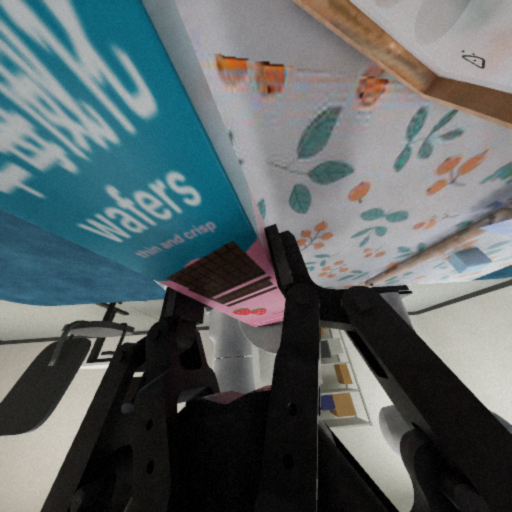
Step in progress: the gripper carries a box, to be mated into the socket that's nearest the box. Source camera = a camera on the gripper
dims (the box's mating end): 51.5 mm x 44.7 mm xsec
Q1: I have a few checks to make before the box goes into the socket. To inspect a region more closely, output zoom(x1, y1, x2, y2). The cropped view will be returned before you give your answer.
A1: zoom(90, 110, 370, 390)
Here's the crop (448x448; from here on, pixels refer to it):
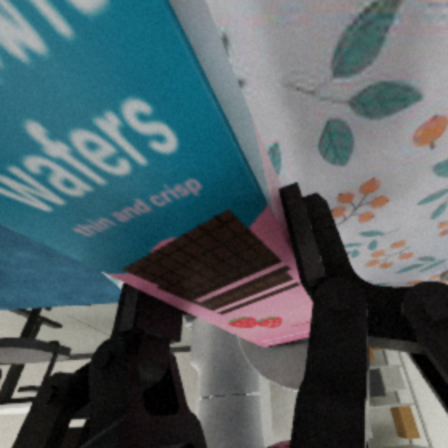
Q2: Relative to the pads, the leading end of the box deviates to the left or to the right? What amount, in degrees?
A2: 0°
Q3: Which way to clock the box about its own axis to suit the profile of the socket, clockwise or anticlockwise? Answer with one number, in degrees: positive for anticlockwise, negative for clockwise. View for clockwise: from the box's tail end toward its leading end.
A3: -5
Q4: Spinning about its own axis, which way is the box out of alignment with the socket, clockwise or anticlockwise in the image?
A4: It's out anticlockwise.
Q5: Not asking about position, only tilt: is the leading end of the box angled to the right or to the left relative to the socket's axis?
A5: right
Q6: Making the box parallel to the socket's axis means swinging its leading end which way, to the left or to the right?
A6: left
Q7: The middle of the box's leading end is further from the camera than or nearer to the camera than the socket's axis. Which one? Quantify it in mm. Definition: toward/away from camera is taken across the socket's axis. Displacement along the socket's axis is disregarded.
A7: 5 mm nearer
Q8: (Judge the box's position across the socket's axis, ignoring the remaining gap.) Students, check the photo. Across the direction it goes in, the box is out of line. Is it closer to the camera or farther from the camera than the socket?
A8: Closer
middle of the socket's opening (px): (298, 314)
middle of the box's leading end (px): (293, 306)
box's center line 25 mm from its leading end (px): (283, 295)
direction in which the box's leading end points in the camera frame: [0.34, 0.51, 0.79]
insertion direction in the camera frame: [0.19, 0.54, 0.82]
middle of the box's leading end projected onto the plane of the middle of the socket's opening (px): (298, 320)
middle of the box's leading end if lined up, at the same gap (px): (294, 298)
